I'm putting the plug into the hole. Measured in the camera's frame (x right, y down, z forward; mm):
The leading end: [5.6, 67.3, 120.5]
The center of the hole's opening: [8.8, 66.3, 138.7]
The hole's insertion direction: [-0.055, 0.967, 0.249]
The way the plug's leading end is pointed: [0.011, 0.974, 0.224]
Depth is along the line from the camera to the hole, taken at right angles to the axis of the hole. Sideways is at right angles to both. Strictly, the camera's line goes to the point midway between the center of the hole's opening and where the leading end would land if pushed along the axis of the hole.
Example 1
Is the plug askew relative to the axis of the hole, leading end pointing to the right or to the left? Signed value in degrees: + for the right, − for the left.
4
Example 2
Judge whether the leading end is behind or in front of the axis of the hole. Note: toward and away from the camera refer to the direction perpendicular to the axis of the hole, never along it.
in front
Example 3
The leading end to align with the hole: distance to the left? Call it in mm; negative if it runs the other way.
-1.4
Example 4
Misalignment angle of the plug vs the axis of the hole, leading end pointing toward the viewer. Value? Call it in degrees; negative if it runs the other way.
1
